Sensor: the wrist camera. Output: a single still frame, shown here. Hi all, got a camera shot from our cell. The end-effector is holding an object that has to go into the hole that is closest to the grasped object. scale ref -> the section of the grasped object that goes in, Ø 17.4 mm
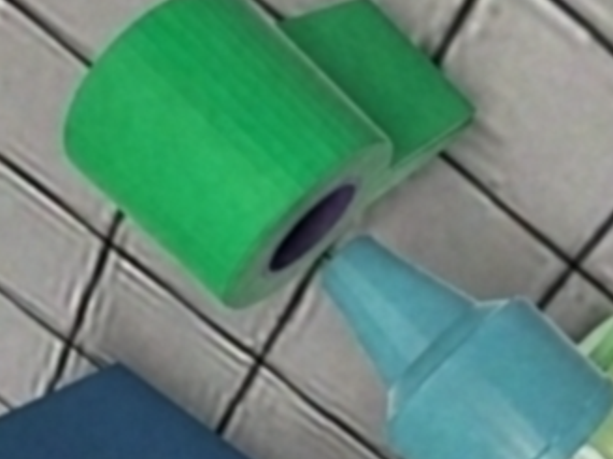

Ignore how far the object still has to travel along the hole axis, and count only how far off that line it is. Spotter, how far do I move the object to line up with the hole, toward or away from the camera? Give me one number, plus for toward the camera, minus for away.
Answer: -4 mm

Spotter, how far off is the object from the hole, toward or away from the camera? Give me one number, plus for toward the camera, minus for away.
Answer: +4 mm

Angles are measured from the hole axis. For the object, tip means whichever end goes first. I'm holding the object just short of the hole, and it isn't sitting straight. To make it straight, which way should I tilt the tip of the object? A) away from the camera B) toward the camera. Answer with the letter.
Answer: B

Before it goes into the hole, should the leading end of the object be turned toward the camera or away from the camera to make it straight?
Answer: toward

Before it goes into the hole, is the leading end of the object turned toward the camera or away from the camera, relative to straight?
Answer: away
